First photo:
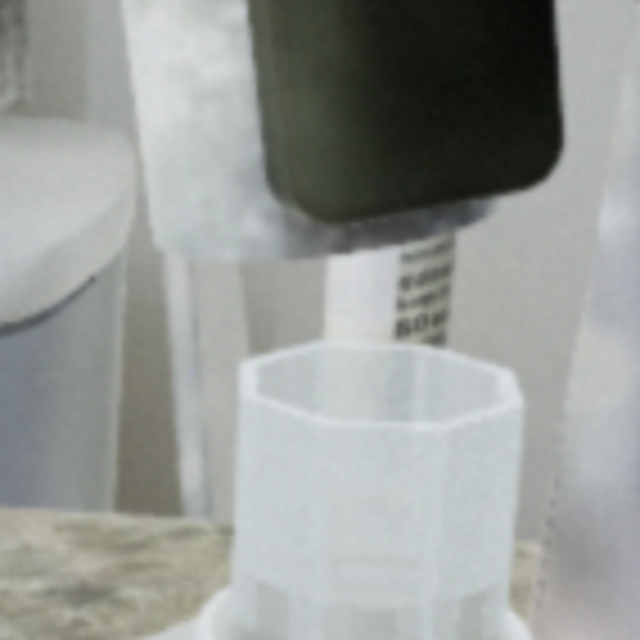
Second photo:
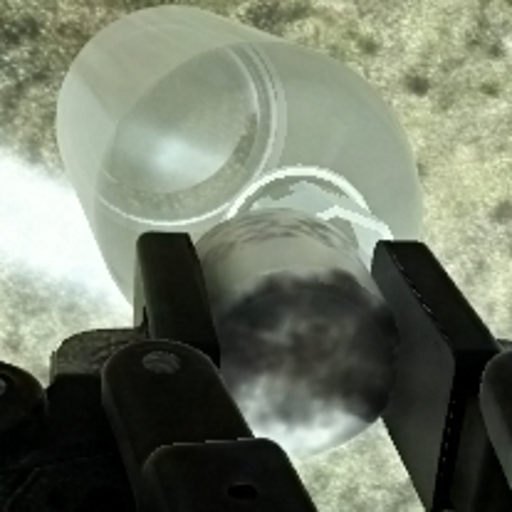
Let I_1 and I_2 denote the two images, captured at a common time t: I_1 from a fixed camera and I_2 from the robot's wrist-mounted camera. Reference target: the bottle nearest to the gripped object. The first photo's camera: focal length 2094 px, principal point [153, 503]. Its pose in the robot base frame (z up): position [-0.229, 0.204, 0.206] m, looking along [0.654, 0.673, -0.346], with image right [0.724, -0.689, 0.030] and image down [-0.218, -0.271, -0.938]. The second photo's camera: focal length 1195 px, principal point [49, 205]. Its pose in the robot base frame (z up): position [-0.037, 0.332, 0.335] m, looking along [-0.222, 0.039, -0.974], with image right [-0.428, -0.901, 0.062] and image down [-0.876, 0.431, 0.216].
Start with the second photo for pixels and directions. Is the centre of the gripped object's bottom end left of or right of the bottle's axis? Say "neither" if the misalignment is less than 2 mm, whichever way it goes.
left

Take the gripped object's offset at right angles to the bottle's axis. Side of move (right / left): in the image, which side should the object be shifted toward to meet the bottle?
Right

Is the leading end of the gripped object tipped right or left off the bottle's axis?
right

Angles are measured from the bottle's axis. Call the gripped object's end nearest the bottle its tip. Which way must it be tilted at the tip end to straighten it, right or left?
left

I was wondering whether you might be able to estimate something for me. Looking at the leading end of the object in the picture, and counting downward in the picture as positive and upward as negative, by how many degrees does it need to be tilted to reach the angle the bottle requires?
+8.2°

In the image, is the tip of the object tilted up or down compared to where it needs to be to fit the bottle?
up
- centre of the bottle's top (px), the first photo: [378, 380]
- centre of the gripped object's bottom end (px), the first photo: [327, 217]
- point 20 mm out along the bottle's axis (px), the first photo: [396, 122]
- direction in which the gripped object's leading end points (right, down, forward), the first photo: [0.13, 0.94, 0.32]
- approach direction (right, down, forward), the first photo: [-0.03, 0.94, 0.35]
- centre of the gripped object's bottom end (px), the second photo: [269, 298]
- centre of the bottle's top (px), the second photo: [333, 279]
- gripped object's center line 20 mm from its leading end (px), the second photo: [294, 364]
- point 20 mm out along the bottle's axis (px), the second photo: [375, 319]
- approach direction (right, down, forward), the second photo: [-0.06, -0.22, 0.97]
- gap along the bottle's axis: 10.1 mm
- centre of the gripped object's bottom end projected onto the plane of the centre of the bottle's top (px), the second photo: [254, 279]
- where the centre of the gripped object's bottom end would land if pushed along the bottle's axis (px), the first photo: [319, 337]

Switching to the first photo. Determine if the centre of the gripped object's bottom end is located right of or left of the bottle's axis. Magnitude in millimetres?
left, 4.9 mm

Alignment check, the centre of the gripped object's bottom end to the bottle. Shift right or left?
right
